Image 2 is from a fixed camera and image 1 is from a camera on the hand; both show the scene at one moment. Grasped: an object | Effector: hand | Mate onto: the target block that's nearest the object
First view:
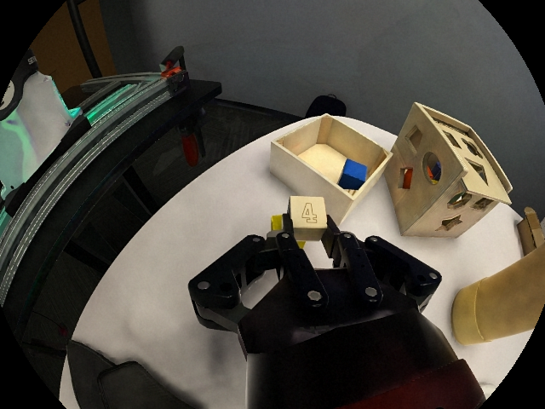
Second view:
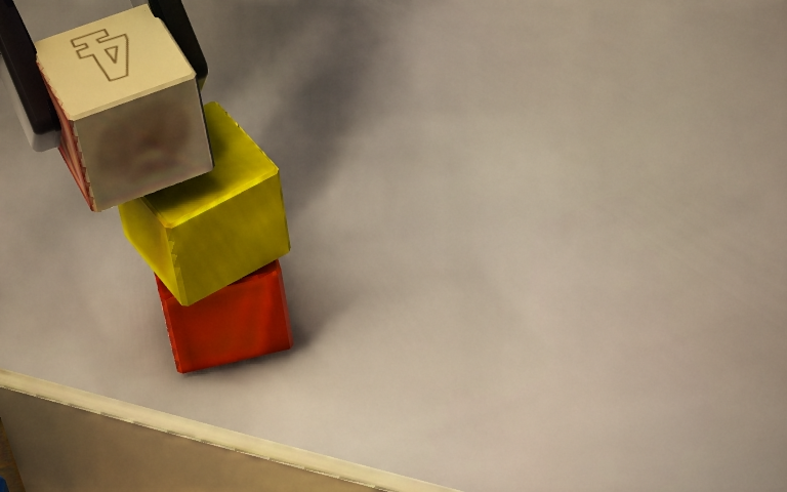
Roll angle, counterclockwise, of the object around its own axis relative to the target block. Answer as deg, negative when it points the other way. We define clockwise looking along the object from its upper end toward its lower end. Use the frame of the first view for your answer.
-9
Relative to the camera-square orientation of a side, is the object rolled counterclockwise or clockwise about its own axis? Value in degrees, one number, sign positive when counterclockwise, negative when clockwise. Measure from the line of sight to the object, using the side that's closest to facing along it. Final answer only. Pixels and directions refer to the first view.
21
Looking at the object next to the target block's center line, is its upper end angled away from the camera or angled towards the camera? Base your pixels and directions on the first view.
towards
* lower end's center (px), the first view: (302, 226)
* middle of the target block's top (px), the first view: (289, 227)
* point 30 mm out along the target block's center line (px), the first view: (292, 209)
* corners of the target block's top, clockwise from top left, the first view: (271, 215), (301, 211), (307, 239), (275, 243)
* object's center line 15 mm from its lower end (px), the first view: (305, 219)
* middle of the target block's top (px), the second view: (191, 160)
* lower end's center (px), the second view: (133, 154)
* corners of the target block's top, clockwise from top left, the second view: (102, 152), (214, 97), (282, 169), (167, 228)
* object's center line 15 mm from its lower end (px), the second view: (121, 105)
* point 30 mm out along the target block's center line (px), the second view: (172, 63)
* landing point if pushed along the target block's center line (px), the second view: (137, 172)
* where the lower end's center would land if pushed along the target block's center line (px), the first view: (302, 229)
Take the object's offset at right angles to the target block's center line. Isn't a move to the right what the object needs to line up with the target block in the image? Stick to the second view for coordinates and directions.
Yes
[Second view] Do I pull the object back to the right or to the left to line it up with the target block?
right
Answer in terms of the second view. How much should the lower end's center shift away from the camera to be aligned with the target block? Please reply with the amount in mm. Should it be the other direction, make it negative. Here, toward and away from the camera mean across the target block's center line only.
0.1
